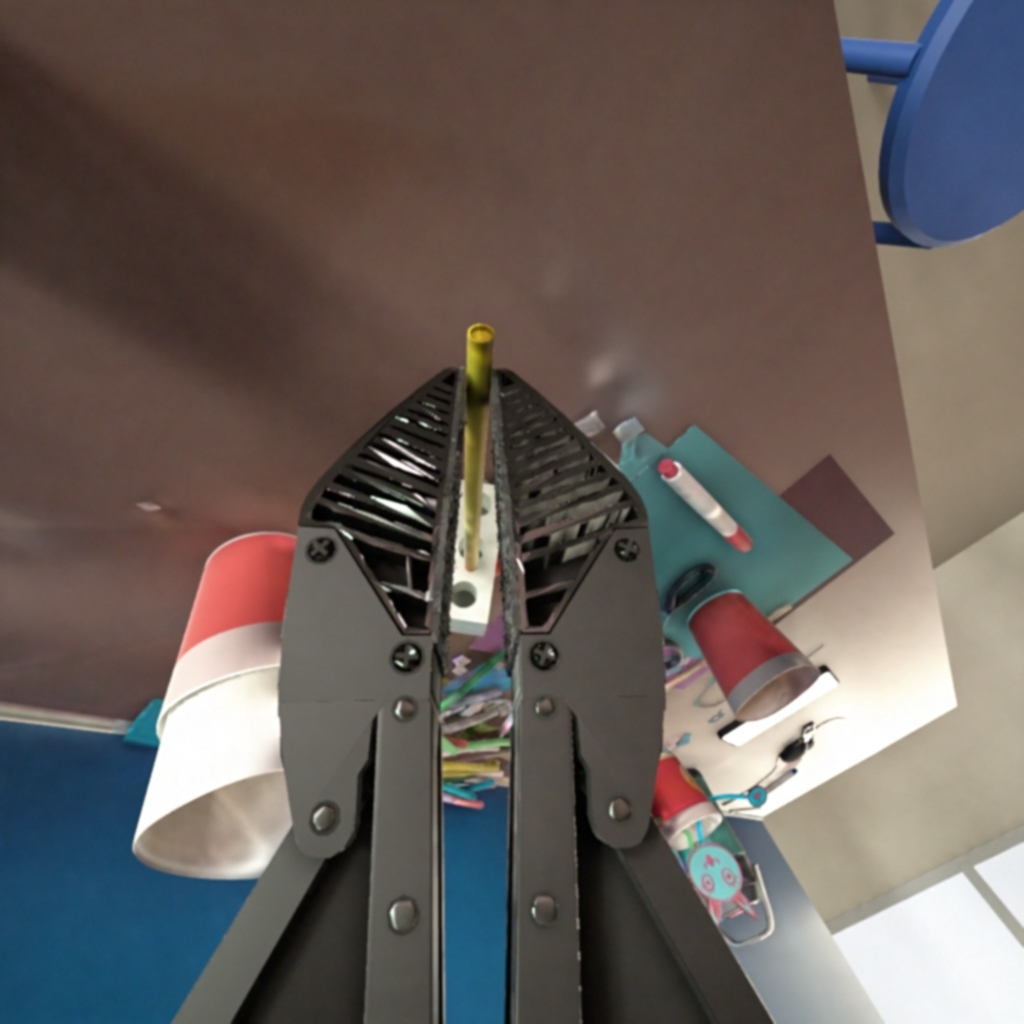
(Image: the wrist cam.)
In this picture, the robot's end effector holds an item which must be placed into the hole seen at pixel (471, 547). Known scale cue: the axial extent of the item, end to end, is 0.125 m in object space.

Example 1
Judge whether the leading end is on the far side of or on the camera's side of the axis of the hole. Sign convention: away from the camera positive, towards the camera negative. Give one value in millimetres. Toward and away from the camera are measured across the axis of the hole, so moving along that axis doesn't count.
-8.2
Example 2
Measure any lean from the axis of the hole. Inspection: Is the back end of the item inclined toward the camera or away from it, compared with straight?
The back end is inclined 7° away from the camera.
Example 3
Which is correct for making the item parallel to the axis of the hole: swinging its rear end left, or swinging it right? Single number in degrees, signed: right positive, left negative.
1
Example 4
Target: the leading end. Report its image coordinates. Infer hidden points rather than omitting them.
x=471, y=565
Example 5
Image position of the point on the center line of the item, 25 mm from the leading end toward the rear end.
x=472, y=539
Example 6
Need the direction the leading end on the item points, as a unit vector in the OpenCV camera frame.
[-0.08, 0.49, 0.87]
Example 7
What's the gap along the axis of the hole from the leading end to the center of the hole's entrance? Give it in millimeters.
0.6 mm
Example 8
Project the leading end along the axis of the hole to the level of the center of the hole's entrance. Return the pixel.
x=471, y=566
